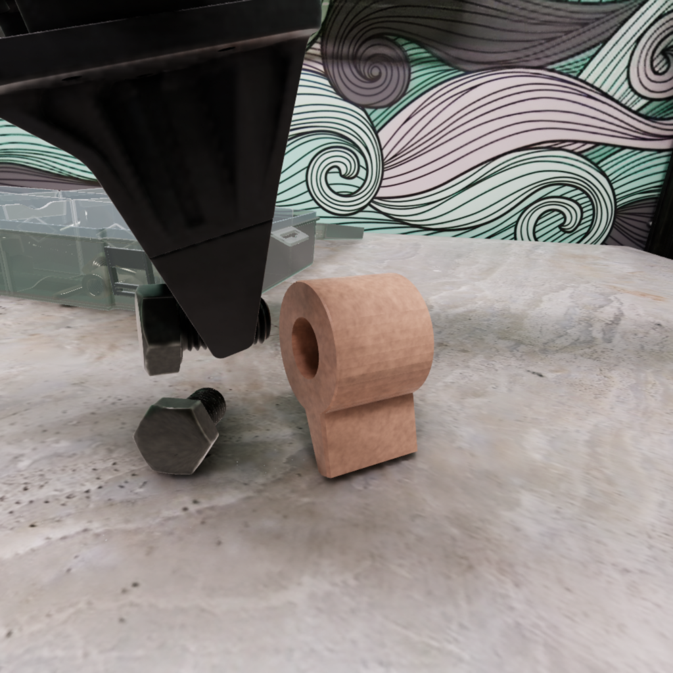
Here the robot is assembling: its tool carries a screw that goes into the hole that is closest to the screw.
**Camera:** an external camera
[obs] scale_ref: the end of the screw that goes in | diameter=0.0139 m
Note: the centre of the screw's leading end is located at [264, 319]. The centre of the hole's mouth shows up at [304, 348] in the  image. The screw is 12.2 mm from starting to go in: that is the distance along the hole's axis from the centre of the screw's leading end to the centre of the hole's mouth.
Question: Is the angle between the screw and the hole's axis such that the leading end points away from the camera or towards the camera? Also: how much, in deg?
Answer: Towards, 2.5°
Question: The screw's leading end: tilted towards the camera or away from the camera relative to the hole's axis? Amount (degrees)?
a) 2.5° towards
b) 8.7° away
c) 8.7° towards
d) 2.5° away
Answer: a
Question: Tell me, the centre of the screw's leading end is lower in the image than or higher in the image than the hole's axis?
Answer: Higher
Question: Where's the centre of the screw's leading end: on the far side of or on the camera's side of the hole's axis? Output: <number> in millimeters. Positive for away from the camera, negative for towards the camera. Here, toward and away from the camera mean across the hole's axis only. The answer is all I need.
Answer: -2.2
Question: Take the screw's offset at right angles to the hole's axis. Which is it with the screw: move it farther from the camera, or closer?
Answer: Move it farther from the camera, 2.2 mm.
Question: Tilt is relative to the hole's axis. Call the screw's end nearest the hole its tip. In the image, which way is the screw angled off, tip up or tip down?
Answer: Tip down
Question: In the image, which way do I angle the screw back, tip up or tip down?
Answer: Tip up
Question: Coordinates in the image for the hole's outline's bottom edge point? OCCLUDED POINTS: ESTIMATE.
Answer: [308, 379]
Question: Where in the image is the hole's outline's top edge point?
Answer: [300, 317]
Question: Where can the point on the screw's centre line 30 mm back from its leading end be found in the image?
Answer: [155, 329]
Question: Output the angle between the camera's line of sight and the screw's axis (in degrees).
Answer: 73.1°
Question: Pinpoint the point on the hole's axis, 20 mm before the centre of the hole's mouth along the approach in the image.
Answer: [241, 358]
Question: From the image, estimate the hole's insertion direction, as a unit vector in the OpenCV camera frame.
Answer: [0.87, -0.13, 0.47]
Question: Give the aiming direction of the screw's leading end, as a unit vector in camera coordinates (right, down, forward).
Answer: [0.90, -0.10, 0.43]
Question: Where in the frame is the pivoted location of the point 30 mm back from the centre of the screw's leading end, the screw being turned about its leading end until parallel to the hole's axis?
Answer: [156, 333]
